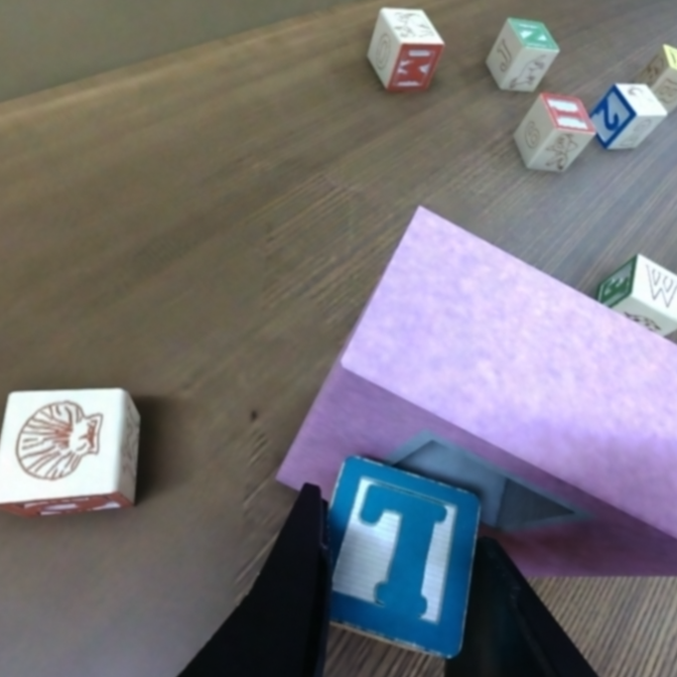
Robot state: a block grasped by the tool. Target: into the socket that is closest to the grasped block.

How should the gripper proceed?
Swing the block's back end 6.6° left, pivoting on its leading end. Turn it 8.5° clockwise, as seen from its back end. Shift the block 14.3 mm right and 10.5 mm closer to the camera. Then slide it straight in.
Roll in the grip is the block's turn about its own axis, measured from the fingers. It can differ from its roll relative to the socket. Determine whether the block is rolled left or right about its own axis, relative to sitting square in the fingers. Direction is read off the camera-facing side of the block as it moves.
left
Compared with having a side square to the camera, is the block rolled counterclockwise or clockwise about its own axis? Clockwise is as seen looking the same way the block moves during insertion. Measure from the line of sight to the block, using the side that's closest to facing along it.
clockwise
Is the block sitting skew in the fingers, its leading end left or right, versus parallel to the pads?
right
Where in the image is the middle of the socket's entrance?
(467, 489)
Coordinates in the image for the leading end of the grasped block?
(399, 490)
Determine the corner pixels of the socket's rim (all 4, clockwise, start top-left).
(382, 471), (432, 439), (576, 512), (494, 527)
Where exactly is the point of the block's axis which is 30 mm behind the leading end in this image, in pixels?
(366, 632)
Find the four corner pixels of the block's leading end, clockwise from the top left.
(347, 452), (481, 494), (441, 520), (335, 486)
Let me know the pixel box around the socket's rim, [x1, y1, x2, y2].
[382, 439, 576, 527]
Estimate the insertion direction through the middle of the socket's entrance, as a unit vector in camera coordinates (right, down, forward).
[0.37, -0.78, 0.51]
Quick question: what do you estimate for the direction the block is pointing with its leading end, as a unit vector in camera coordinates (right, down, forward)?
[0.26, -0.81, 0.53]
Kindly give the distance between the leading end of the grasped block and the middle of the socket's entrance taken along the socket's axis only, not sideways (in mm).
2.5 mm
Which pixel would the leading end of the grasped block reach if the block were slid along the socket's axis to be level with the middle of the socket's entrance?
(403, 480)
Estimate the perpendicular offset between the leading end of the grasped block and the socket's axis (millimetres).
17.7 mm
